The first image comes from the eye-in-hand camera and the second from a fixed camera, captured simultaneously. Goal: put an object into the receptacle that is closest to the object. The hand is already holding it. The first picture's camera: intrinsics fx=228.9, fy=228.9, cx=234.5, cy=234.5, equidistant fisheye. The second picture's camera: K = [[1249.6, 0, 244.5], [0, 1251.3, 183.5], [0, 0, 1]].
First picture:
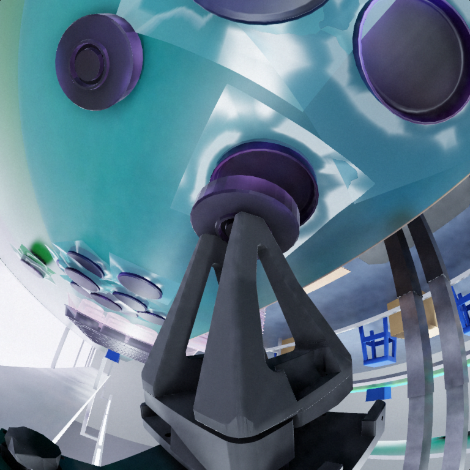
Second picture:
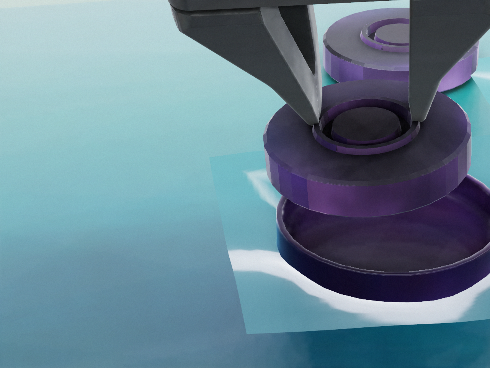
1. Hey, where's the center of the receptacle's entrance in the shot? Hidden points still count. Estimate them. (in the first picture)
[262, 198]
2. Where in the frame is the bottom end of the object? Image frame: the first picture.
[246, 213]
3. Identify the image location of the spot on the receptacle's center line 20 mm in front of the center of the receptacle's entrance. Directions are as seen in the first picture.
[258, 224]
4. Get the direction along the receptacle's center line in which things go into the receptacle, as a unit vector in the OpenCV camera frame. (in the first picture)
[0.18, -0.75, 0.64]
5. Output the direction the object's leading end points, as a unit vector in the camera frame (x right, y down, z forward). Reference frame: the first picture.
[0.18, -0.80, 0.57]
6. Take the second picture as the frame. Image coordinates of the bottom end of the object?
[368, 165]
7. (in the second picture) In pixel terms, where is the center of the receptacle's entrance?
[390, 210]
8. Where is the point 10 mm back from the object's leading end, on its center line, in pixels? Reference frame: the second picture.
[366, 133]
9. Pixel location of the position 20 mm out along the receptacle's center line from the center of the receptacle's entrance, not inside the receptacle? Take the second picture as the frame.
[392, 145]
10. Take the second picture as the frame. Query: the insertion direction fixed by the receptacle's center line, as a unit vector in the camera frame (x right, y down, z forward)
[0.03, 0.87, 0.50]
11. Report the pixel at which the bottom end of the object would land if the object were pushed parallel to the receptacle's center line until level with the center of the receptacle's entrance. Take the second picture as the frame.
[367, 202]
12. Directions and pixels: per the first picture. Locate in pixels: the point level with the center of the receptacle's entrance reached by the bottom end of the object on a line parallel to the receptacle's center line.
[249, 199]
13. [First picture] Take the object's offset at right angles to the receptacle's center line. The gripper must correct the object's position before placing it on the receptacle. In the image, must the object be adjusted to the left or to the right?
To the right
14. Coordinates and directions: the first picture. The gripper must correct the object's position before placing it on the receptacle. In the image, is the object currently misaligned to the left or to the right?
To the left
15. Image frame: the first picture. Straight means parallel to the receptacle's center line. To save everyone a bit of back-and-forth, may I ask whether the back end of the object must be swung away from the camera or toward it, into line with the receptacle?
Toward
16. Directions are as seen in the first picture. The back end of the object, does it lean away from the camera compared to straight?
Yes
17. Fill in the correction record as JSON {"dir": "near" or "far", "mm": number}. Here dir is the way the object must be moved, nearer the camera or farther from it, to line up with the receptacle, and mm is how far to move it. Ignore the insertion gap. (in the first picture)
{"dir": "near", "mm": 2.6}
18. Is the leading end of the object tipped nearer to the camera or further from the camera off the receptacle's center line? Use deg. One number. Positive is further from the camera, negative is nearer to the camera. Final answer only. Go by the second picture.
+3.0
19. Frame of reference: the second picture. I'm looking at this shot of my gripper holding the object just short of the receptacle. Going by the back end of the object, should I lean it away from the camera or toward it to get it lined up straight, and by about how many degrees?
Away from the camera, 3.0°
